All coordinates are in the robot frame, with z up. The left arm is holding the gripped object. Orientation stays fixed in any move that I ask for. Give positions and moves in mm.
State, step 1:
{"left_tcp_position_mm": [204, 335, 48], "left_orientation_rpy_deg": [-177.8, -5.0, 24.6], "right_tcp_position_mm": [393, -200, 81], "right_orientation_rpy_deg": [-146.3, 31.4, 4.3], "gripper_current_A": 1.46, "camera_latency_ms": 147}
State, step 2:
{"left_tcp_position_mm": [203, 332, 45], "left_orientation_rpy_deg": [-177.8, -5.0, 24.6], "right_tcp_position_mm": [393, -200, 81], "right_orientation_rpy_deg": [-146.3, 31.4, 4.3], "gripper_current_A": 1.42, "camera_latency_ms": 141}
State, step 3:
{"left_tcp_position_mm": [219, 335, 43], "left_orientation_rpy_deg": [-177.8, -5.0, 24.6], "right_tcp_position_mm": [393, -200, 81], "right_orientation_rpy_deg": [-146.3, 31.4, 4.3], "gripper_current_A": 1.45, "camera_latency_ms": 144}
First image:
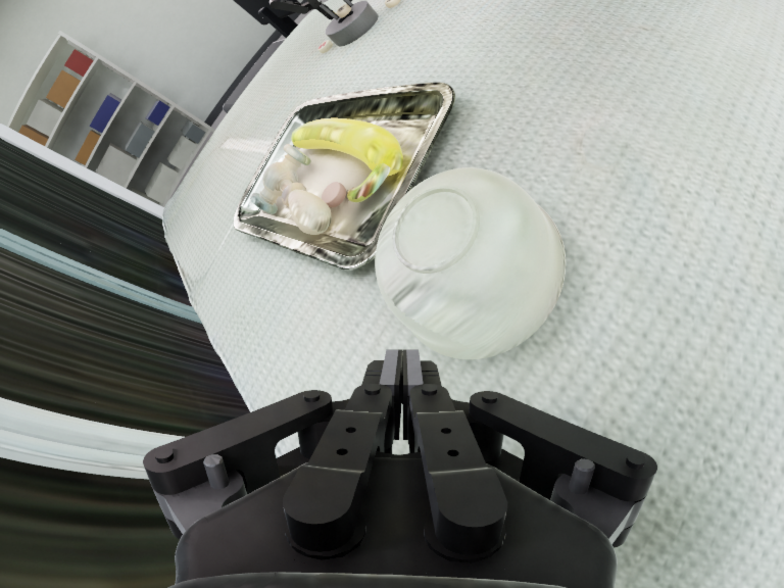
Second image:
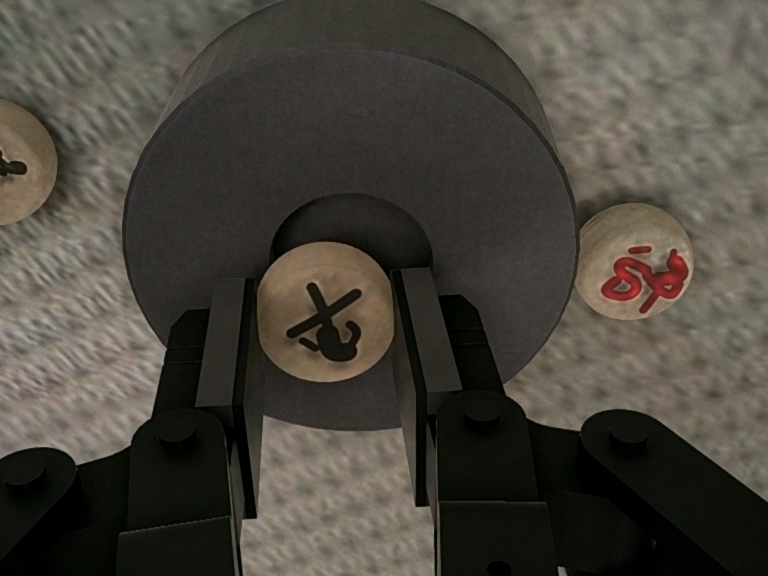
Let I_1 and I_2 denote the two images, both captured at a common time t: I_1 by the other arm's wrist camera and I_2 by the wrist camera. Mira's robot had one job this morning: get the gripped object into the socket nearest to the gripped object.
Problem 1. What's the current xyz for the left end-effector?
[219, 335, 43]
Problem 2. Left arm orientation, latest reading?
[-177.8, -5.0, 24.6]
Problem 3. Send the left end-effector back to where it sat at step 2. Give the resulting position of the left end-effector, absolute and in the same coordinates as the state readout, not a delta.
[203, 332, 45]
